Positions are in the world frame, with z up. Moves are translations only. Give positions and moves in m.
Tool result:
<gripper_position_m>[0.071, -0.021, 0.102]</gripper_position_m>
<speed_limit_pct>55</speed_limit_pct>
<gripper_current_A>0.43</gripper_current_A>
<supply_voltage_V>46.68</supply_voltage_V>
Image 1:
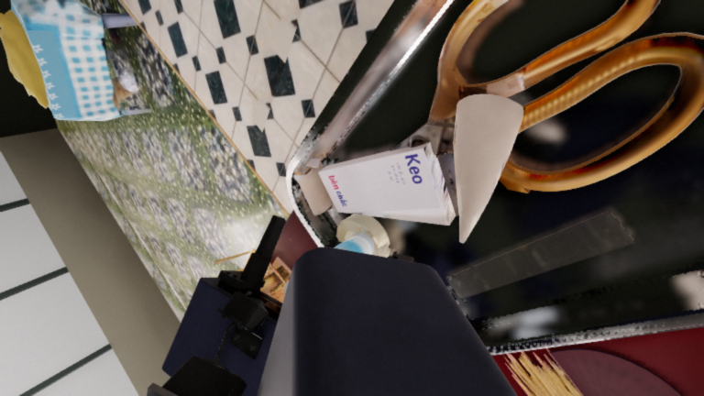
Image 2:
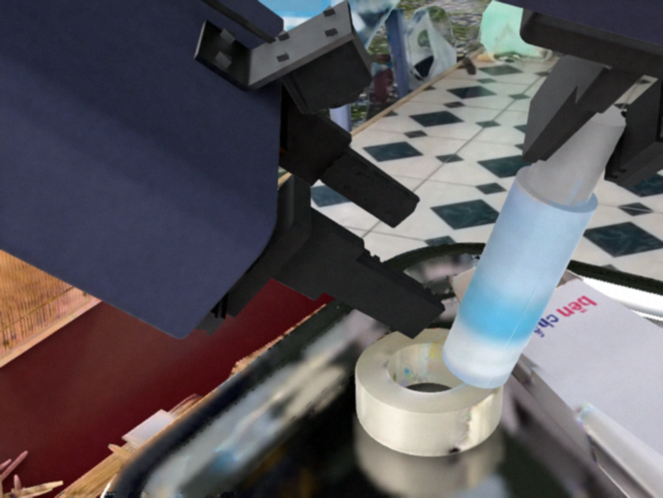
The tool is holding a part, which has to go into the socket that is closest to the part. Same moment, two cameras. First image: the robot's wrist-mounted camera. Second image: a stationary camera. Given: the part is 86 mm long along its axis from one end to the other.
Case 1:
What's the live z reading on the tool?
0.102
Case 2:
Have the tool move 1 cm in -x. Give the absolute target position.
[0.061, -0.021, 0.102]
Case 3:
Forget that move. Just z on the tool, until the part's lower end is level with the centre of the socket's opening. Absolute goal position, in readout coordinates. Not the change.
[0.071, -0.021, 0.092]
